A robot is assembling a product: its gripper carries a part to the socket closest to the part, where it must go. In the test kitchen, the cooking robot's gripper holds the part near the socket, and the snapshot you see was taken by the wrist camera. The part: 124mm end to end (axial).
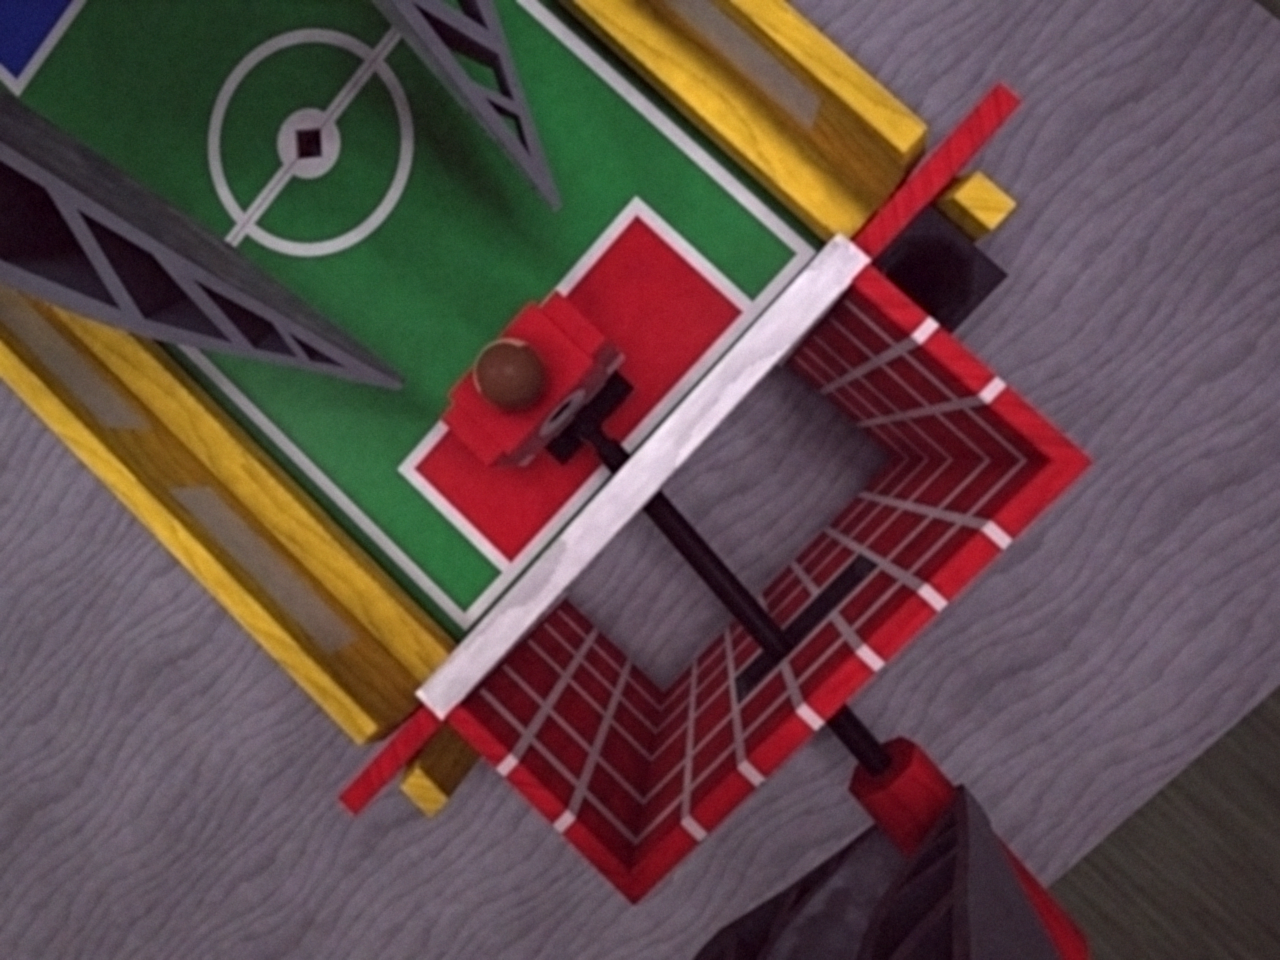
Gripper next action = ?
Tilt the part's tail end 6 degrees up in the image and 5 degrees away from the camera, pivoting on its leading end. Shift the part 0.2 cm down in the image and 0.2 cm toward the camera. Then guide it straight in.

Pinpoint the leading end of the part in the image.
(578, 415)

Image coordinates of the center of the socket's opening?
(562, 412)

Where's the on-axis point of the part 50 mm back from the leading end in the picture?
(751, 615)

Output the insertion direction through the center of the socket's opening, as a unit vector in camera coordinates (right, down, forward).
[-0.73, -0.68, 0.05]

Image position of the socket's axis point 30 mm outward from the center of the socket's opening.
(676, 520)

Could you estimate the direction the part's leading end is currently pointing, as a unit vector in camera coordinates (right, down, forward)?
[-0.65, -0.75, 0.13]

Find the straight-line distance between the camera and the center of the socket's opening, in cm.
11.4 cm

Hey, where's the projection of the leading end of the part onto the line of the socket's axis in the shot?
(570, 420)
